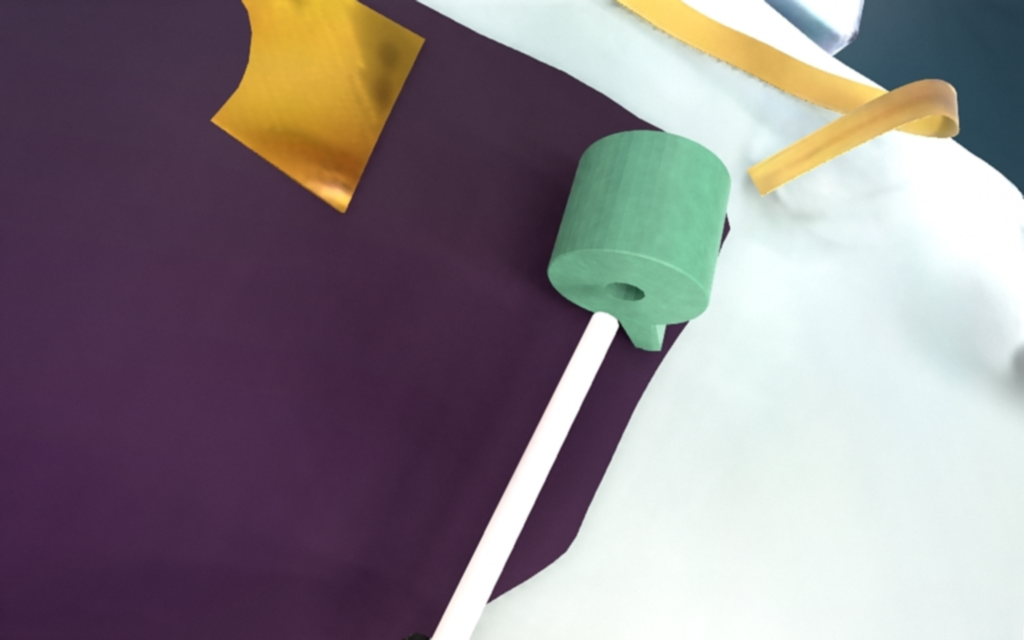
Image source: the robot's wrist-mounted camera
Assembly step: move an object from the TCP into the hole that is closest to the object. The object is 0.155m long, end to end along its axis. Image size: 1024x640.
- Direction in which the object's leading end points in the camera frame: [0.46, -0.84, 0.29]
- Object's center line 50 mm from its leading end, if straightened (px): (566, 481)
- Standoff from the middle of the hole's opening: 10 mm
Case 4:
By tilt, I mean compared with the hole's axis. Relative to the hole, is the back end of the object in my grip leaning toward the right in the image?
No
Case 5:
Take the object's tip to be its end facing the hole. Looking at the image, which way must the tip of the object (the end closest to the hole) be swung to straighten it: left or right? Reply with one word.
left
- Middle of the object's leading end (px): (607, 318)
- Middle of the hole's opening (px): (624, 291)
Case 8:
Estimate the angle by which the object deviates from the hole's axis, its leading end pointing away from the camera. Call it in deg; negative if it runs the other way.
1
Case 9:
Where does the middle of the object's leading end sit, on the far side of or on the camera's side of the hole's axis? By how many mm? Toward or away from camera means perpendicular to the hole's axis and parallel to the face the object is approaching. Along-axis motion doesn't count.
0 mm
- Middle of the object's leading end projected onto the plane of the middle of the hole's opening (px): (614, 288)
